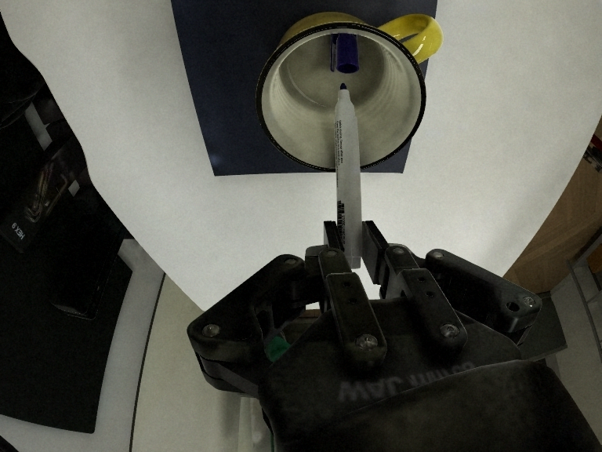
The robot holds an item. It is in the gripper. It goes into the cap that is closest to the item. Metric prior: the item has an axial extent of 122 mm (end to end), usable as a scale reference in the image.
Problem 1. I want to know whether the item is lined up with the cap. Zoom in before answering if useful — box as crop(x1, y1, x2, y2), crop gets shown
crop(310, 60, 410, 160)
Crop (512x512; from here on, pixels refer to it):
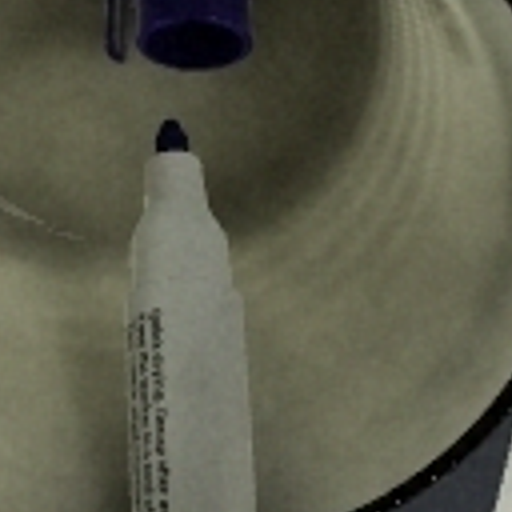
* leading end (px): [170, 119]
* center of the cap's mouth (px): [194, 45]
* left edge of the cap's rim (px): [144, 44]
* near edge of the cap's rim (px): [194, 20]
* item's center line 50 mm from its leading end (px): [191, 460]
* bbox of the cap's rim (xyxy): [145, 21, 244, 68]
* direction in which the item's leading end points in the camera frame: [0.00, -1.00, 0.09]
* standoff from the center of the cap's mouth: 10.1 mm
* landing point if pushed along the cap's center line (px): [169, 56]
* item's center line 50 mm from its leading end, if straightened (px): [169, 475]
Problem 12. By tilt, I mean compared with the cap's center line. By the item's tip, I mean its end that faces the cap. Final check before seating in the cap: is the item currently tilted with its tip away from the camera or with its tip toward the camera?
It is tilted with its tip 7° away from the camera.
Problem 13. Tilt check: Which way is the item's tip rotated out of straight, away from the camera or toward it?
The tip is rotated 7° away from the camera.
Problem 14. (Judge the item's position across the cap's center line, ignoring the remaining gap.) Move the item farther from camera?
No
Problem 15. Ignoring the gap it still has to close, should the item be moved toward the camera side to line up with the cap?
Yes
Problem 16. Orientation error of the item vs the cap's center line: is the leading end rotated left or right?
left
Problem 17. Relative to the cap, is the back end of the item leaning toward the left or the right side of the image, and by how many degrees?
Toward the right side, 3 degrees
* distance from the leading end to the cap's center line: 4.7 mm
